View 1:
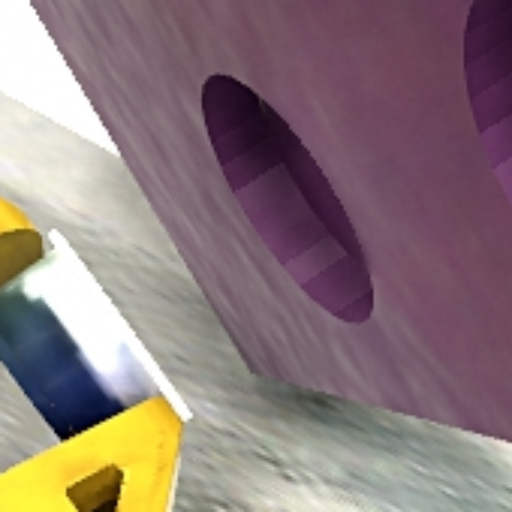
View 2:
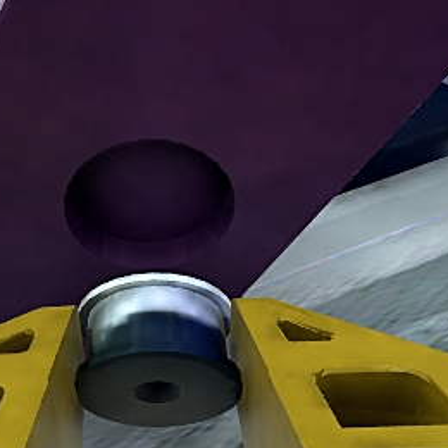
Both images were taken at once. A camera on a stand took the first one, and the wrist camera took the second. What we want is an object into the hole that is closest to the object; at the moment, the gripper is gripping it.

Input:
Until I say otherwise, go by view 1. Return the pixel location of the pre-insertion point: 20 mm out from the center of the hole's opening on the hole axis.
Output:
(112, 313)
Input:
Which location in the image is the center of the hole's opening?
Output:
(285, 202)
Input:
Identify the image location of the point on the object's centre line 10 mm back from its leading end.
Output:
(38, 384)
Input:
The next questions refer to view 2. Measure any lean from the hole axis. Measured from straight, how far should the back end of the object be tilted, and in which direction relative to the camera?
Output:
9.5°, toward the camera
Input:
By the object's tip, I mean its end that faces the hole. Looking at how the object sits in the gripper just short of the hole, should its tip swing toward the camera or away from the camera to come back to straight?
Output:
Its tip should swing 9.5° away from the camera.
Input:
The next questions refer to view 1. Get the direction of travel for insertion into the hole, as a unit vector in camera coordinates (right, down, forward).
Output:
[0.80, -0.55, 0.24]
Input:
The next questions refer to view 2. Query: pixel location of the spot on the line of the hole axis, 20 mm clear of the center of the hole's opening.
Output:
(154, 306)
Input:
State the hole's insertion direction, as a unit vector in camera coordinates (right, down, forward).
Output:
[0.01, -0.56, 0.83]
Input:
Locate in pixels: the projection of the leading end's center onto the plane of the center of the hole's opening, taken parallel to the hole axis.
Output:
(150, 224)
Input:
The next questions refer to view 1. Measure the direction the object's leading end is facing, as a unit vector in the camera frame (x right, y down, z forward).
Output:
[0.80, -0.59, 0.08]
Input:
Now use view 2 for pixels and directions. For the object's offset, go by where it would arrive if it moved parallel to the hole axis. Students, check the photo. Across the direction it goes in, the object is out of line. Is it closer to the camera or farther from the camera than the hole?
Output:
Farther
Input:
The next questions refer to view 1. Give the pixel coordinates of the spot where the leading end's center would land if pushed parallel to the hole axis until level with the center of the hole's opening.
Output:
(284, 219)
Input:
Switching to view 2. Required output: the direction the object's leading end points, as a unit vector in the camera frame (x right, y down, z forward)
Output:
[0.02, -0.69, 0.73]
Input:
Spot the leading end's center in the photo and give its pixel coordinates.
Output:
(155, 317)
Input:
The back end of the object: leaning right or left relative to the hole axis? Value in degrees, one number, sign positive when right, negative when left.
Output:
-0.9
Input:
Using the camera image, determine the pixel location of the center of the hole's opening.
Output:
(149, 209)
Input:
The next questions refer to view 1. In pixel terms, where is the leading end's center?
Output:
(124, 323)
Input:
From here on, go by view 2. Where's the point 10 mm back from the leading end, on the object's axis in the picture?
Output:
(157, 386)
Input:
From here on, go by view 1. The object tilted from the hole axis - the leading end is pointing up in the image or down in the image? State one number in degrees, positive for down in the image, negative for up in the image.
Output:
-2.7
